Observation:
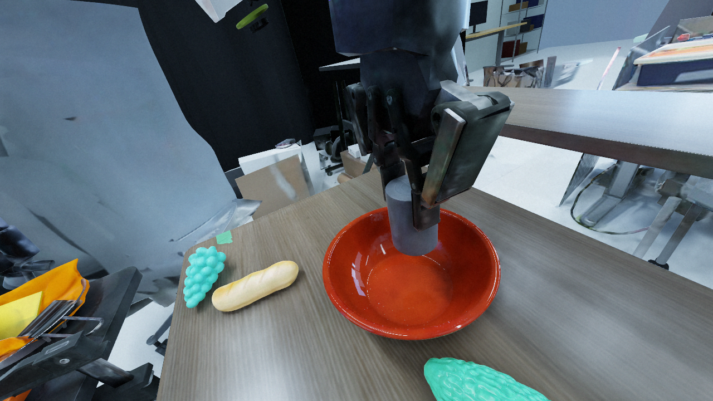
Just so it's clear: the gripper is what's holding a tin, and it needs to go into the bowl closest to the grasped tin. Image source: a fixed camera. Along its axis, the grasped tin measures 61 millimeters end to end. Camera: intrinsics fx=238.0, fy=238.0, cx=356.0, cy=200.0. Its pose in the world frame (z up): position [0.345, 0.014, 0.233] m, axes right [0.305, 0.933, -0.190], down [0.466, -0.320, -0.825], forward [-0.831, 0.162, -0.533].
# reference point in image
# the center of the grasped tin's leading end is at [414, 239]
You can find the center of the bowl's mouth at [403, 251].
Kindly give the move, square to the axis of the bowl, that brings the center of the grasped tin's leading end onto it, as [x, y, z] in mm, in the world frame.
[3.7, -14.4, 0.0]
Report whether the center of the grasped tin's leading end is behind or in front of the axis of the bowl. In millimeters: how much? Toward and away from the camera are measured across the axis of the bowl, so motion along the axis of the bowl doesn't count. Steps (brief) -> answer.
Lower end at [414, 239], bowl at [403, 251]
Gap along the axis ≈ 4.9 mm
Pushed straight in, it lands at [415, 243]
Its miss has a component of 7.0 px away from the viewer
Scale that way ≈ 0.75 px/mm
Offset = 7.0 / 0.75 = 9.3 mm
Final answer: 9.3 mm behind
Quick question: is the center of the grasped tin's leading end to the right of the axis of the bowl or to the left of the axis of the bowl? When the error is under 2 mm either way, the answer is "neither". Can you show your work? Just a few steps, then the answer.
Lower end at [414, 239], bowl at [403, 251]
Gap along the axis ≈ 4.9 mm
Pushed straight in, it lands at [415, 243]
Its miss has a component of 12.2 px to the right
Scale that way ≈ 1.05 px/mm
Offset = 12.2 / 1.05 = 11.6 mm
Final answer: right
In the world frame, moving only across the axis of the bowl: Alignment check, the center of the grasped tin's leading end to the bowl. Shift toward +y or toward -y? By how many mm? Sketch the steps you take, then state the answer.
Move to the right ≈ -11.6 mm, along [0.42, 0.91, 0.00]
Move away from the viewer ≈ -9.4 mm, along [-0.91, 0.42, 0.00]
y: -11.6 × 0.91 + -9.4 × 0.42 = -14.5 mm
Final answer: 14.5 mm -y
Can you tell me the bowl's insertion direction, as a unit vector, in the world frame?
[0.00, 0.00, -1.00]
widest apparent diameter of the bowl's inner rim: 165 px
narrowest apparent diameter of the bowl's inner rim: 123 px
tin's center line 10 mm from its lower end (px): [414, 232]
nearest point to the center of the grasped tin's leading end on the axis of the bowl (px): [403, 247]
